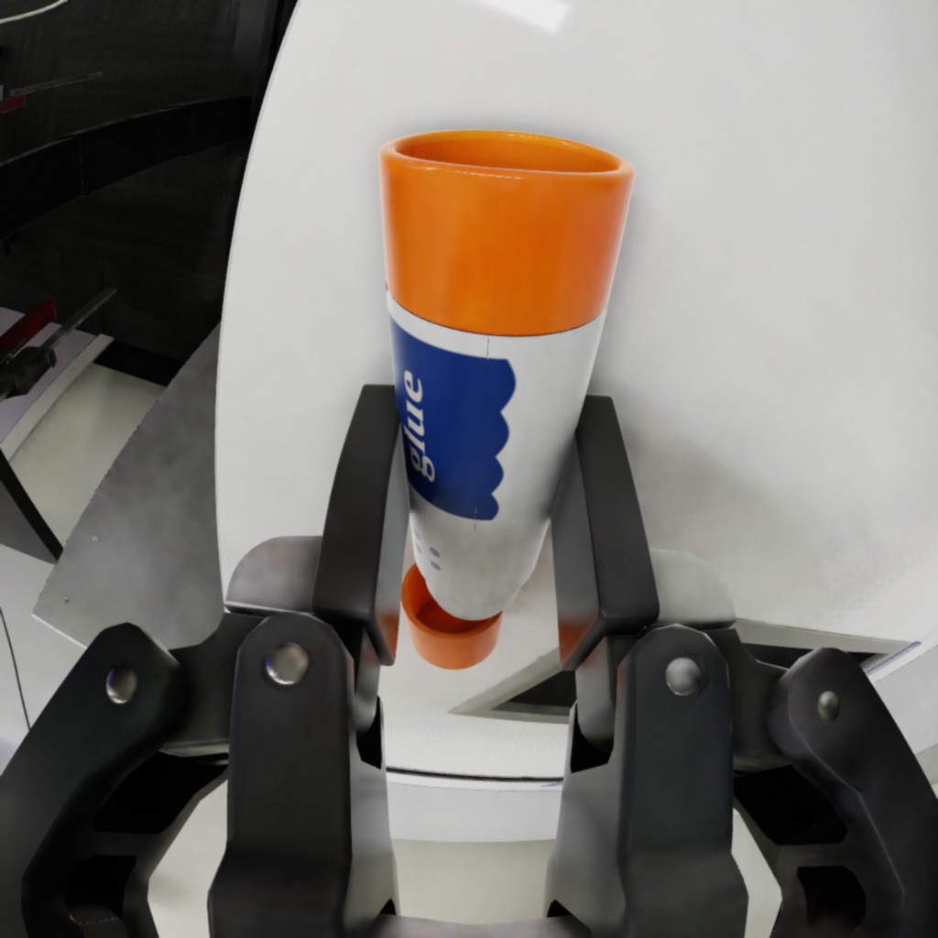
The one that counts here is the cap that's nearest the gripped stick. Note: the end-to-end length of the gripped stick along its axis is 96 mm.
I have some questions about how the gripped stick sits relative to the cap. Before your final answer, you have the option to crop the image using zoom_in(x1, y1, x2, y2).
zoom_in(160, 240, 690, 770)
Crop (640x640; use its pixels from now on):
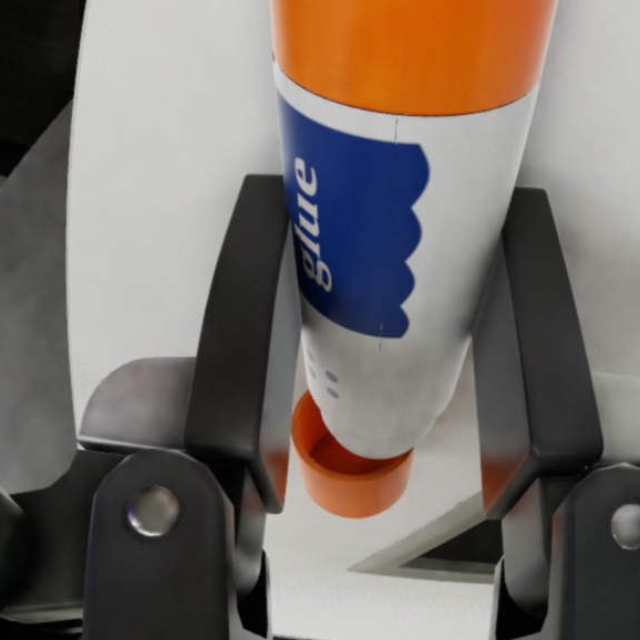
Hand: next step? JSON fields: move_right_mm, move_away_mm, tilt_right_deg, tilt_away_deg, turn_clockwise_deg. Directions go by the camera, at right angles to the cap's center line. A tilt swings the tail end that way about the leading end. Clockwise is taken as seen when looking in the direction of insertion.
{"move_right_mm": -4.9, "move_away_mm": -0.3, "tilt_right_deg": -1, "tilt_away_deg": 4, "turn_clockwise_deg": 0}
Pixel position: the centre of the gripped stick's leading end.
(377, 412)
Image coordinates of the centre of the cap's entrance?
(354, 423)
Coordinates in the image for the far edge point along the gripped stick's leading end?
(378, 368)
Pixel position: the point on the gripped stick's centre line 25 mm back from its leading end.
(383, 346)
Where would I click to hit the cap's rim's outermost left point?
(297, 421)
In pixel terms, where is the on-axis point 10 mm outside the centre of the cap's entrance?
(353, 399)
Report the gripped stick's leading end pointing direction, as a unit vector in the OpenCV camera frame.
[-0.03, 0.65, 0.76]
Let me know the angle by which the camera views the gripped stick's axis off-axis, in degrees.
26.5
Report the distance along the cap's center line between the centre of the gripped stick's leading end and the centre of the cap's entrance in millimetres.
4.6 mm
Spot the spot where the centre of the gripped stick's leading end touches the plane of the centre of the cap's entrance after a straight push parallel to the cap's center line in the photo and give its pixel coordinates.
(377, 422)
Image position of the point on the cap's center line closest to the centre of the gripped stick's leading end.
(354, 412)
